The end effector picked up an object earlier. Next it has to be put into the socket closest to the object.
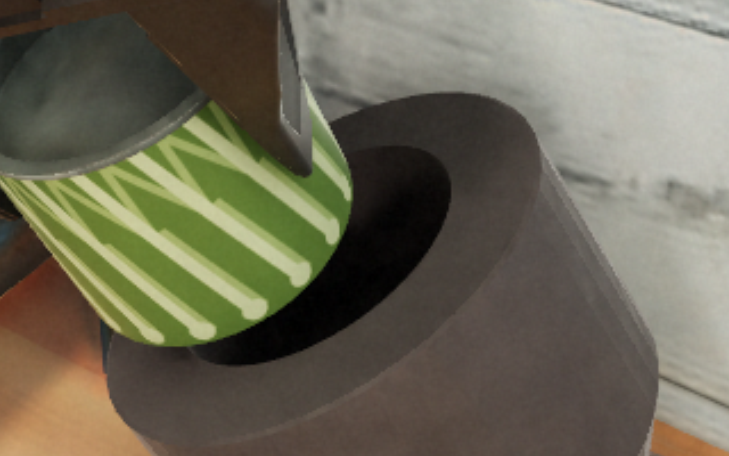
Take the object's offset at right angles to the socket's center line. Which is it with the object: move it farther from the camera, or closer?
Move it closer to the camera, 9.2 mm.
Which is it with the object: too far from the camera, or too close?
Too far from the camera, 9.2 mm.
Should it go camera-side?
Yes.
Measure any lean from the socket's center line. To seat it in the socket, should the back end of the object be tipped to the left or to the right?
left
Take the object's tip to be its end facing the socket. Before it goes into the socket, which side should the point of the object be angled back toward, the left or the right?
It should be angled back toward the right.
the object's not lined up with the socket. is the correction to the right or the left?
to the right
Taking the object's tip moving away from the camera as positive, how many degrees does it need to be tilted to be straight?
-16°
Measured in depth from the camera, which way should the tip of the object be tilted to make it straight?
Toward the camera
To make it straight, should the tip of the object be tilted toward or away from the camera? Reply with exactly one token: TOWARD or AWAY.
TOWARD
